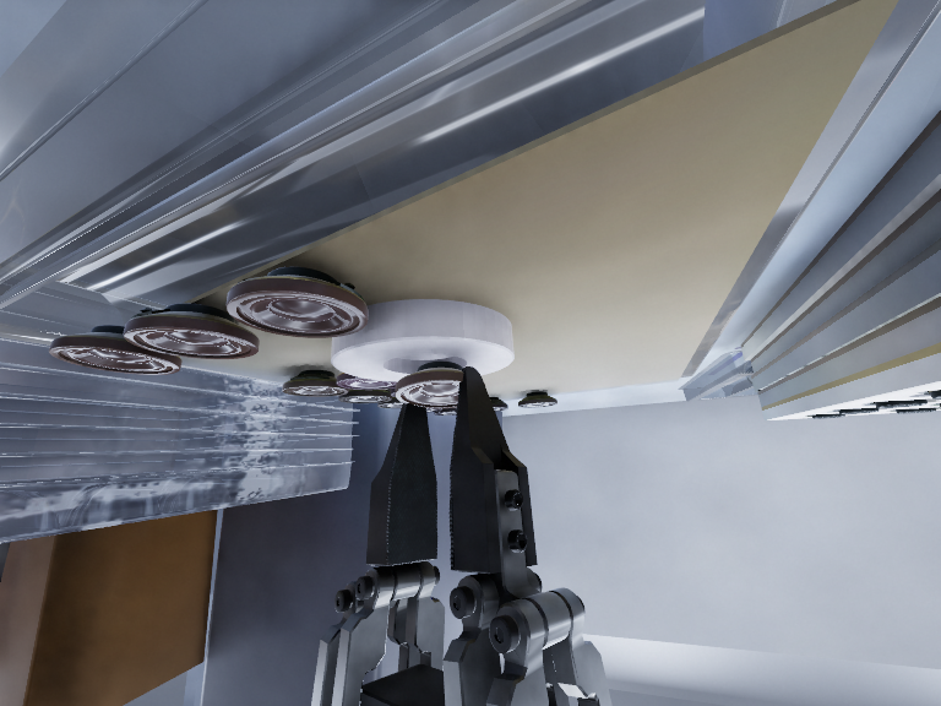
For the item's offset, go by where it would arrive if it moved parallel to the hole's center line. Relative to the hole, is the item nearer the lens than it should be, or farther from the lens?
Nearer
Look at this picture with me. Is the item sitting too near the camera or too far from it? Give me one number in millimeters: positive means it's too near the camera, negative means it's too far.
+5.8 mm
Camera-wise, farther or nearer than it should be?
Nearer
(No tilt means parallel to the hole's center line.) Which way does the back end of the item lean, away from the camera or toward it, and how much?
Toward the camera, 9 degrees.
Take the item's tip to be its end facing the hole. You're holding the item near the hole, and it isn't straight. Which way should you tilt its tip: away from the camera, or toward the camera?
toward
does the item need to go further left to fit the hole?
yes
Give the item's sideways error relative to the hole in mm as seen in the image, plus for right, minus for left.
+5.7 mm
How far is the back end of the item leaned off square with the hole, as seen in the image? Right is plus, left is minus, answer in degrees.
-2°
